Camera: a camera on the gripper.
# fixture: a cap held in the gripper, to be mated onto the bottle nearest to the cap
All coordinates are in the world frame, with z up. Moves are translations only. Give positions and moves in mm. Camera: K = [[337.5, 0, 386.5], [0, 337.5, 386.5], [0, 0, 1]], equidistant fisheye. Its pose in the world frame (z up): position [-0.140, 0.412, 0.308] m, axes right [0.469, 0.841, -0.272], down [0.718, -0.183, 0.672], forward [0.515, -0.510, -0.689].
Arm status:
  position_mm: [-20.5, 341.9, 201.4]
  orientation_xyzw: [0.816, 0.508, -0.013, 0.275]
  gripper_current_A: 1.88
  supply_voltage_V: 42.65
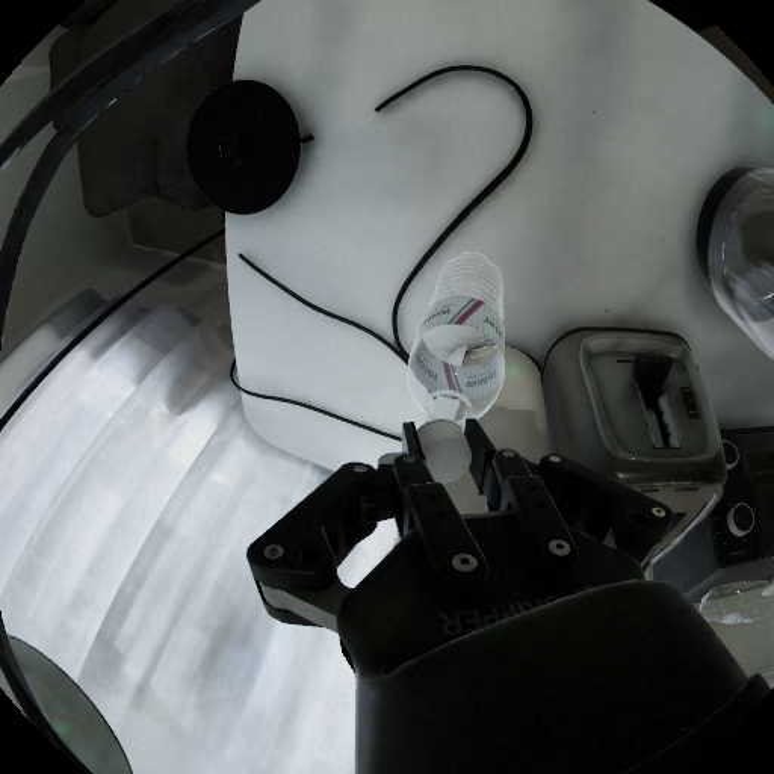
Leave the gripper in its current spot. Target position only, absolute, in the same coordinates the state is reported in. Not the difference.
[-20.5, 341.9, 201.4]
